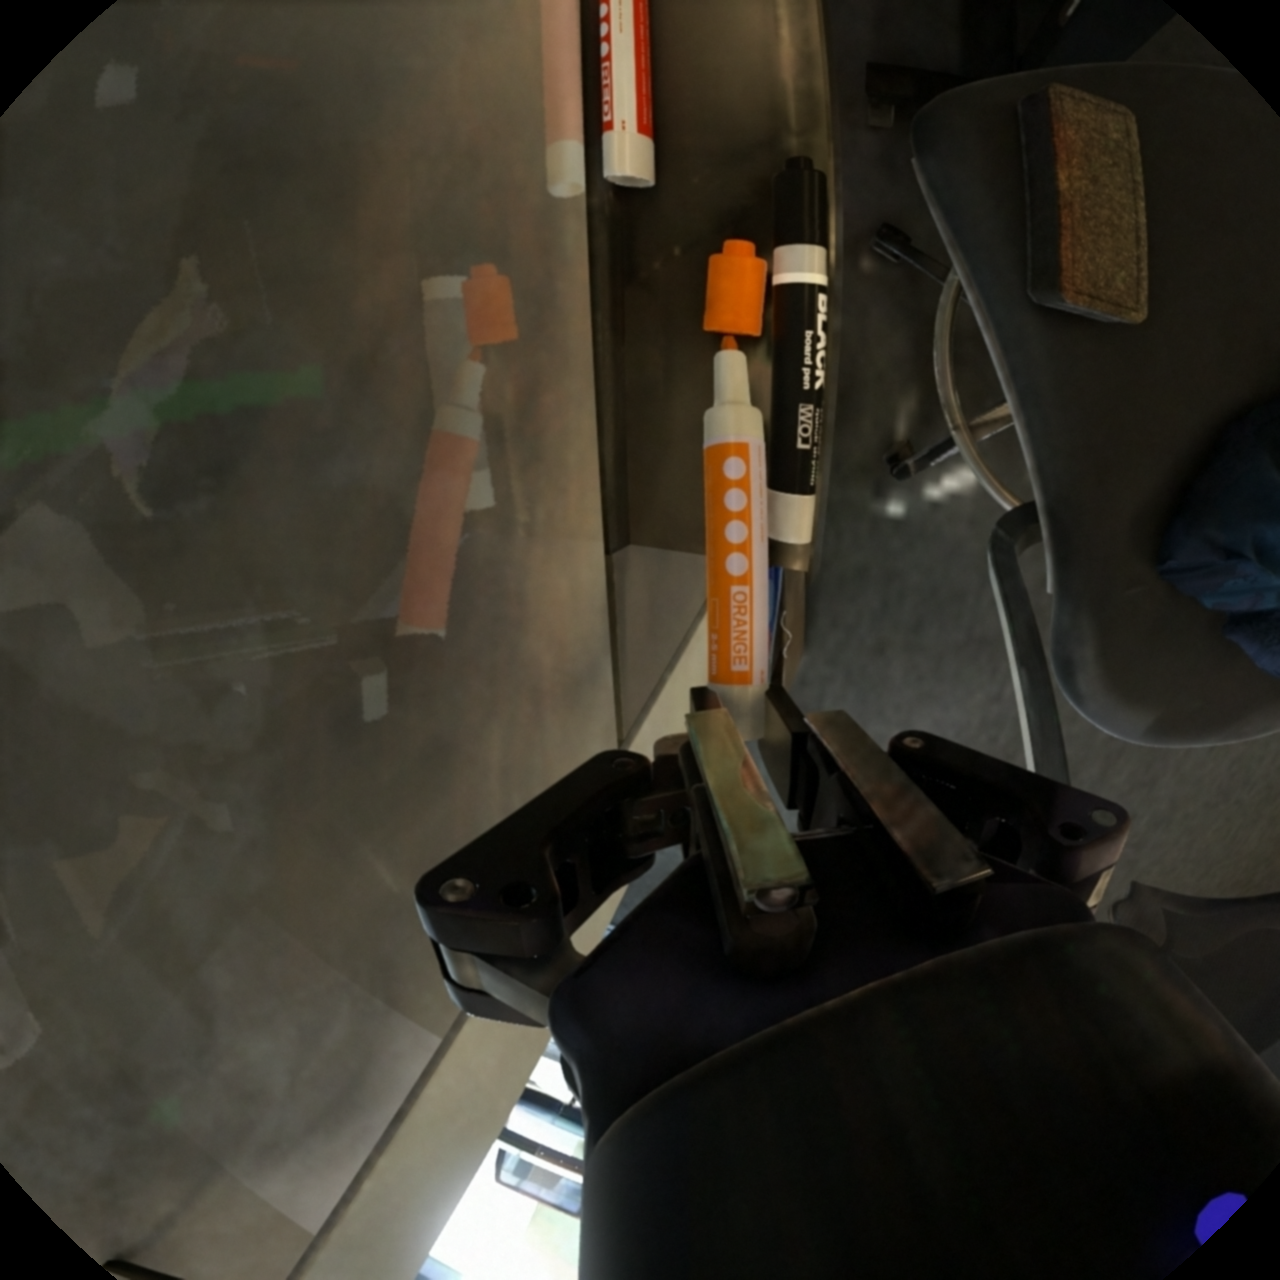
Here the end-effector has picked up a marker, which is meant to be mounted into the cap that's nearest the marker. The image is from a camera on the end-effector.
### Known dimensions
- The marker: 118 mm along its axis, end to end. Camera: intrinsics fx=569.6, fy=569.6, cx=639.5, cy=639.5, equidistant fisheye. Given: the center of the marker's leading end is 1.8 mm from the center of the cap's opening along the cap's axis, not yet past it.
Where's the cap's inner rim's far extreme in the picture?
[731, 333]

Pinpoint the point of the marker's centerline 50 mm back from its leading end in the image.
[735, 497]

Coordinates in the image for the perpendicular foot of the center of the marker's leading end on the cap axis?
[731, 337]

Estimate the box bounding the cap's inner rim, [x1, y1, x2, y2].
[709, 329, 753, 335]

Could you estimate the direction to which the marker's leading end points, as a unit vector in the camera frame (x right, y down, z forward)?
[-0.01, -1.00, -0.06]

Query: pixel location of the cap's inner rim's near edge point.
[731, 331]

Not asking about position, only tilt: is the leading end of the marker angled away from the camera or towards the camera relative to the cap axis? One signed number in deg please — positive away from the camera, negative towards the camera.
25

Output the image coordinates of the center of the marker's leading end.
[728, 336]

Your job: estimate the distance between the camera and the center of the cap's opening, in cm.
18.6 cm

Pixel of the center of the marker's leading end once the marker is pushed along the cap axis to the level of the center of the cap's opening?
[729, 330]

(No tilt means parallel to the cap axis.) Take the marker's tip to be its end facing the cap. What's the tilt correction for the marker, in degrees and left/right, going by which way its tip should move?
8° right

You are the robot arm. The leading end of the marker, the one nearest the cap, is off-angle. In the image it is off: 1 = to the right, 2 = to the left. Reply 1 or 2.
2

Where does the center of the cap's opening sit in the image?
[731, 332]

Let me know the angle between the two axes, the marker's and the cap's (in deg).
26 degrees
